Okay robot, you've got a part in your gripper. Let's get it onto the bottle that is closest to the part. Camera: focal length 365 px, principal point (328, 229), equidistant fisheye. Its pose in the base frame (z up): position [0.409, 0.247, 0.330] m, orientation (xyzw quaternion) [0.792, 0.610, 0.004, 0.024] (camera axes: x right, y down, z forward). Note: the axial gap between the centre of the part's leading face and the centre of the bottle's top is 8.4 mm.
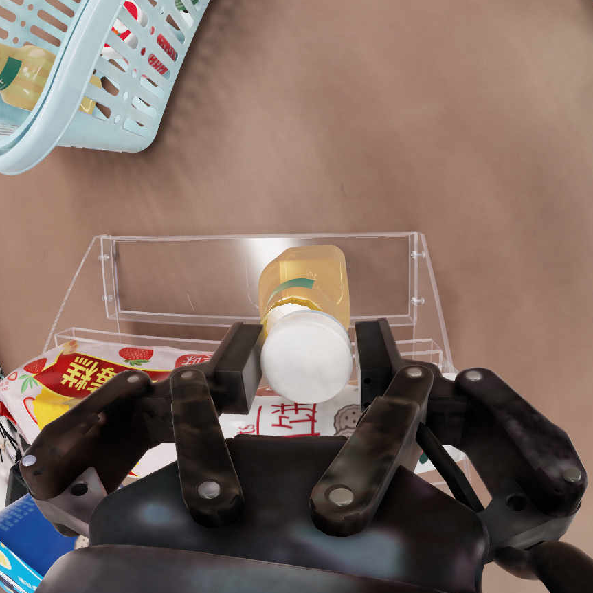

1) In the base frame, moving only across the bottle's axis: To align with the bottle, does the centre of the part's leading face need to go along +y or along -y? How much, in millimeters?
-y, 7.1 mm
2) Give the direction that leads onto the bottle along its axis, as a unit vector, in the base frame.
[0.00, 0.00, -1.00]
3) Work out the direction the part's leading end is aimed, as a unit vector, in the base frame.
[-0.01, 0.00, -1.00]
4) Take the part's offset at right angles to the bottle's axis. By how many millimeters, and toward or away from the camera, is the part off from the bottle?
1.1 mm away from the camera.
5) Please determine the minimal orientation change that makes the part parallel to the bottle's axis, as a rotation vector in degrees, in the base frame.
[0, -1, 0]
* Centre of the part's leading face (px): (308, 350)
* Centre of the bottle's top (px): (292, 336)
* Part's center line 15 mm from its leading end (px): (306, 363)
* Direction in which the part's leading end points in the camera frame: [0.02, -0.05, 1.00]
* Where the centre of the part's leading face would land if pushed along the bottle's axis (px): (310, 343)
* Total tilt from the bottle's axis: 1 degree
